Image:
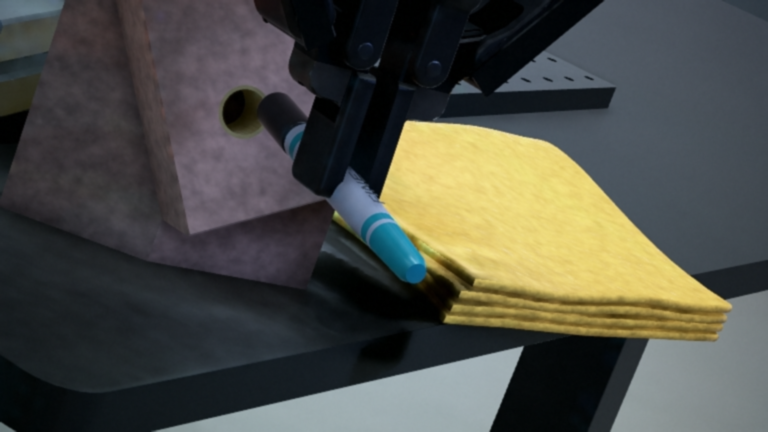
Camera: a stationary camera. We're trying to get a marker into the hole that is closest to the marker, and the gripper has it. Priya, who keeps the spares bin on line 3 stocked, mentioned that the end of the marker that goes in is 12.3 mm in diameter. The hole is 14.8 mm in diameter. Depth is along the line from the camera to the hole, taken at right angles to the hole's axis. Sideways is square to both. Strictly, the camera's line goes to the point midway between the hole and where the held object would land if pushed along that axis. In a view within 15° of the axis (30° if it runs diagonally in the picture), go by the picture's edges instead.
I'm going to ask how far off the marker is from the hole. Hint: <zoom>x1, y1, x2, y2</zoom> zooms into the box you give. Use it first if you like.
<zoom>210, 40, 320, 150</zoom>
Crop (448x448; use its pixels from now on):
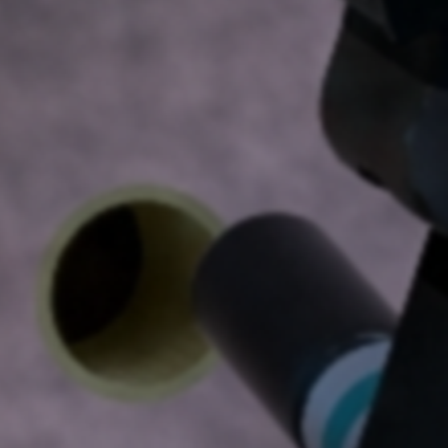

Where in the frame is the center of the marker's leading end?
x=260, y=278

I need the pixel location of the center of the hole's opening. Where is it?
x=140, y=293

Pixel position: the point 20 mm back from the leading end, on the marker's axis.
x=350, y=383

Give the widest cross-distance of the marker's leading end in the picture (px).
159 px

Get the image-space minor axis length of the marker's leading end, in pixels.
136 px

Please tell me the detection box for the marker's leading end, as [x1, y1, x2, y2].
[185, 204, 334, 351]

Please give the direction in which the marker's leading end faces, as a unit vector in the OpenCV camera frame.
[-0.38, -0.43, 0.82]

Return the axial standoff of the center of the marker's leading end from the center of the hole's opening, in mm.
22.0 mm

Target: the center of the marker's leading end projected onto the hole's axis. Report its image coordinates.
x=227, y=332

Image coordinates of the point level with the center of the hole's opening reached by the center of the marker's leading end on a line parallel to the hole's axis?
x=172, y=241

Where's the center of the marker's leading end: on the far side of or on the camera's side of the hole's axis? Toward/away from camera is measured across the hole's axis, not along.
far side

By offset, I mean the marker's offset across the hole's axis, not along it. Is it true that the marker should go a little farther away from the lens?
No

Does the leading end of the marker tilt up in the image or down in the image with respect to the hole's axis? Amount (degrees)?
up, 13 degrees

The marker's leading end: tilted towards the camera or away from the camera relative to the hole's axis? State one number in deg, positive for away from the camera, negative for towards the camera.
-9
